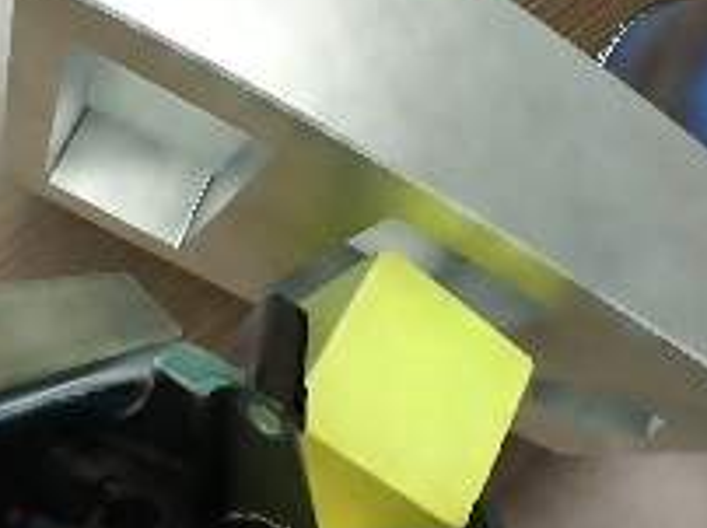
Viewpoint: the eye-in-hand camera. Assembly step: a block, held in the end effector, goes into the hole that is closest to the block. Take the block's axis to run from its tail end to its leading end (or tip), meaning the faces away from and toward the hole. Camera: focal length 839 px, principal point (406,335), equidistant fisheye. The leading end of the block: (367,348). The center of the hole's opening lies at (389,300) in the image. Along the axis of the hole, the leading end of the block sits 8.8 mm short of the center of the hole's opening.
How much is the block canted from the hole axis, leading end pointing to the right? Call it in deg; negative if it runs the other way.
6
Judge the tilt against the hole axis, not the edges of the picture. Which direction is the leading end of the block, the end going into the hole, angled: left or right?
right
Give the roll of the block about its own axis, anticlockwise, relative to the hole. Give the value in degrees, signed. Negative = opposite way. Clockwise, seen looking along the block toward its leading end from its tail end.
0
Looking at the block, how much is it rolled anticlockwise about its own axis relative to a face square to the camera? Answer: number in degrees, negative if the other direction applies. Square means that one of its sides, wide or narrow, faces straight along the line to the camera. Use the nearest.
-18
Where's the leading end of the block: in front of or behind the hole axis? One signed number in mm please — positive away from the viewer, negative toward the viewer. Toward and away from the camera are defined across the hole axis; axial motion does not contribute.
2
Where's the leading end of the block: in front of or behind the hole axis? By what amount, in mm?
2 mm behind
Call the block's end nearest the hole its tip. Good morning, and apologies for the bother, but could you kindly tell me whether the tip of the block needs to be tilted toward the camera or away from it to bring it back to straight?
Toward
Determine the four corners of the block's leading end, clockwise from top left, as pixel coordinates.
(239,338), (387,240), (538,360), (354,420)
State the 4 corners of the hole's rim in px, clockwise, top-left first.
(259,289), (392,215), (563,315), (387,354)
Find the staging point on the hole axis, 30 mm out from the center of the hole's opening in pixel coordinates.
(327,461)
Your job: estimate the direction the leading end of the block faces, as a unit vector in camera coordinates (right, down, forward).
[0.40, -0.79, 0.47]
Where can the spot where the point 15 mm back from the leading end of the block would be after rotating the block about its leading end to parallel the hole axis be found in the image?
(336,428)
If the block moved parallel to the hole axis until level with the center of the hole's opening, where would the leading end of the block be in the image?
(385,303)
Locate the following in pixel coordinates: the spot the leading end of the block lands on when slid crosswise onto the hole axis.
(371,346)
